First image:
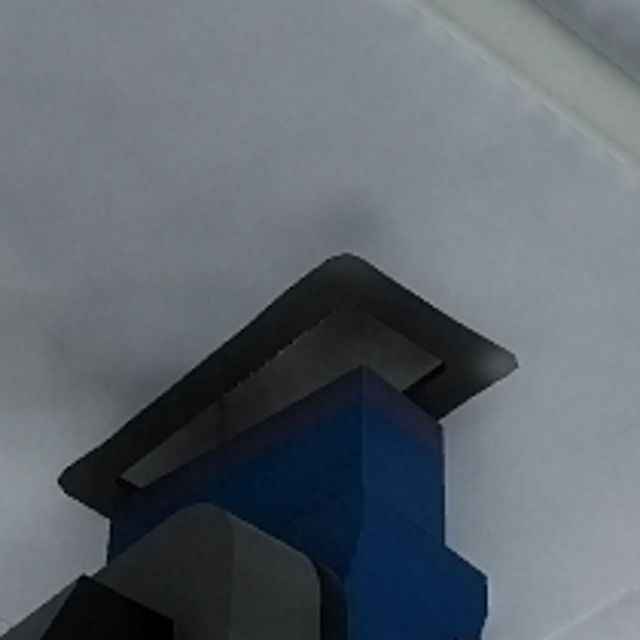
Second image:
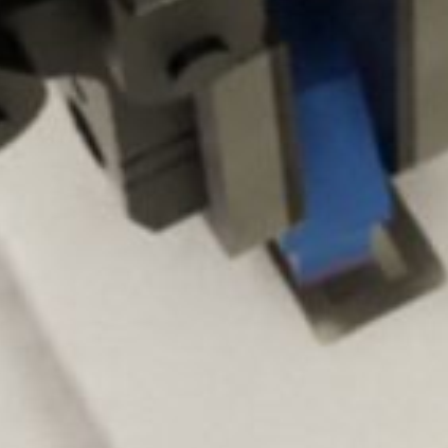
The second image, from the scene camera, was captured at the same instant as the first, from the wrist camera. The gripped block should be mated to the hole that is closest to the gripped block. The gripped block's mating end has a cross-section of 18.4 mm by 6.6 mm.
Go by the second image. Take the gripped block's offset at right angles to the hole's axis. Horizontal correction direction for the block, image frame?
right

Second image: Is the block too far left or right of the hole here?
left

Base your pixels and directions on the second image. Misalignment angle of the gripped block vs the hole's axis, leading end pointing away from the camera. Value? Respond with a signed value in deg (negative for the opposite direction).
-1

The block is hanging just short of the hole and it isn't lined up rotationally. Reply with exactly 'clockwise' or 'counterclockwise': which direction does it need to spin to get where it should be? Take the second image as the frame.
counterclockwise

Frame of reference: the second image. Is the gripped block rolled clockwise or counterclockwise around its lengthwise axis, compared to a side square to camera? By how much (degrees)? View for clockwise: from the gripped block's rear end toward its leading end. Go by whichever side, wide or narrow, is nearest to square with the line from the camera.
counterclockwise, 16 degrees

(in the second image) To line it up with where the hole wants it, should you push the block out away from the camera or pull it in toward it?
Pull in

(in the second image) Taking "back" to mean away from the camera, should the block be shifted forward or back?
forward

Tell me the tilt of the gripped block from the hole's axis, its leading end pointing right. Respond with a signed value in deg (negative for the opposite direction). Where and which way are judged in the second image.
1
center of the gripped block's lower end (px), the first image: (273, 466)
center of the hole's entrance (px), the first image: (275, 426)
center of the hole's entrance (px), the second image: (319, 197)
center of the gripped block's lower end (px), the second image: (298, 183)
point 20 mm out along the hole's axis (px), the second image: (312, 94)
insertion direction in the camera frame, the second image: [-0.01, 0.46, 0.89]
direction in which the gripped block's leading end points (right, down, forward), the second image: [0.01, 0.48, 0.88]
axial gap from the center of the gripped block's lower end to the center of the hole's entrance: 1.2 mm
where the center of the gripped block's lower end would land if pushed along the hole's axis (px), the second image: (298, 189)
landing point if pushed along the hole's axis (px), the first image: (273, 449)

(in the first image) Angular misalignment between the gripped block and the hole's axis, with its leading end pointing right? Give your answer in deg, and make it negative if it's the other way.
1
